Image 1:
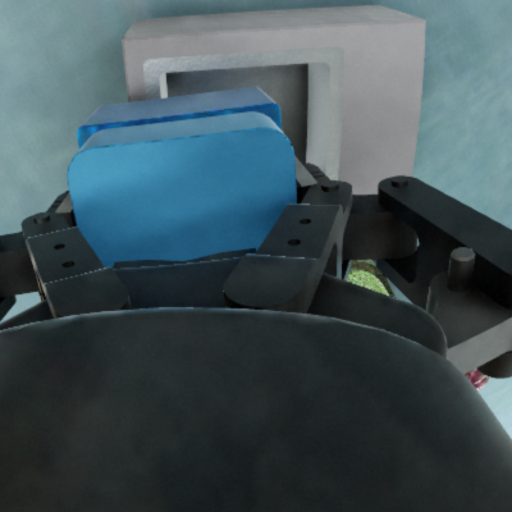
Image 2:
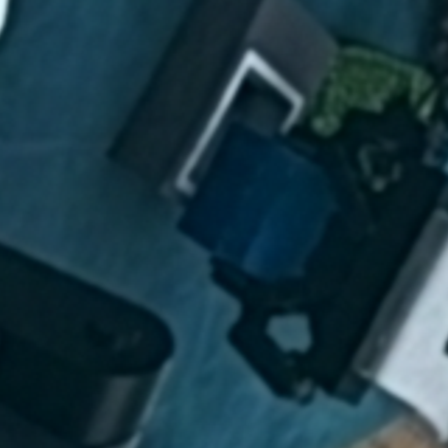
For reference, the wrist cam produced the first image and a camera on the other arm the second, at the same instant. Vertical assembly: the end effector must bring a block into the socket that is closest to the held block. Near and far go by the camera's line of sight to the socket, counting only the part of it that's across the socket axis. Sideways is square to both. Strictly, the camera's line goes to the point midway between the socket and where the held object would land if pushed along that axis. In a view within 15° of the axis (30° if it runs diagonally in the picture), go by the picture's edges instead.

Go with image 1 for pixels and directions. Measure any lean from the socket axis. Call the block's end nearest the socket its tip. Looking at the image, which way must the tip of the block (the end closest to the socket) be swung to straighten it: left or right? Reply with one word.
right

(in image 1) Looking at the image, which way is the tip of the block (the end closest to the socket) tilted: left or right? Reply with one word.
left

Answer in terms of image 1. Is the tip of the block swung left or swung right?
It's swung left.

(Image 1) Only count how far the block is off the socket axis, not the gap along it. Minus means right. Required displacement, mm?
-25.2 mm

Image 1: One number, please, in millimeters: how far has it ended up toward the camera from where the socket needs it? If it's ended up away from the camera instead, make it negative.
-4.0 mm

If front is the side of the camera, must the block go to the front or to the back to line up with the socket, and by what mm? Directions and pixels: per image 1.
To the front, 4.0 mm.

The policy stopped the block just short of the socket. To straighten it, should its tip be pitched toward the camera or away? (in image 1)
Its tip should be pitched toward the camera.

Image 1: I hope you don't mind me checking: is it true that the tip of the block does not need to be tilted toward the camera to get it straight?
No

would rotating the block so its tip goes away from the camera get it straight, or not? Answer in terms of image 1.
no

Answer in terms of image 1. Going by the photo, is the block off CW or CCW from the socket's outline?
It's off 3° CCW.

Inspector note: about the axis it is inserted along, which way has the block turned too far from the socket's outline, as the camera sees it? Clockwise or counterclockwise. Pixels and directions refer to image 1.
counterclockwise

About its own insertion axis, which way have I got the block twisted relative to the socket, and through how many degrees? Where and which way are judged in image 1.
Counterclockwise, through 3 degrees.
